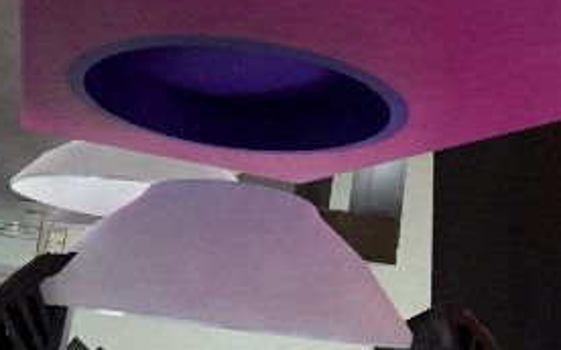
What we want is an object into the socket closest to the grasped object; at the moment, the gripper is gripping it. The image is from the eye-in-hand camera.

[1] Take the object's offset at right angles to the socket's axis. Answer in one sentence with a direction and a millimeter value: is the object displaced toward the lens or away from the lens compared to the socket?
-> It is displaced 2.9 mm away from the lens.
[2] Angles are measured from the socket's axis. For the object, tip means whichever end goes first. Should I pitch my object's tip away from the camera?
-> No.
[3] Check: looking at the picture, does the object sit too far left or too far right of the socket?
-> Too far right
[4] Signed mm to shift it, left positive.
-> 1.3 mm
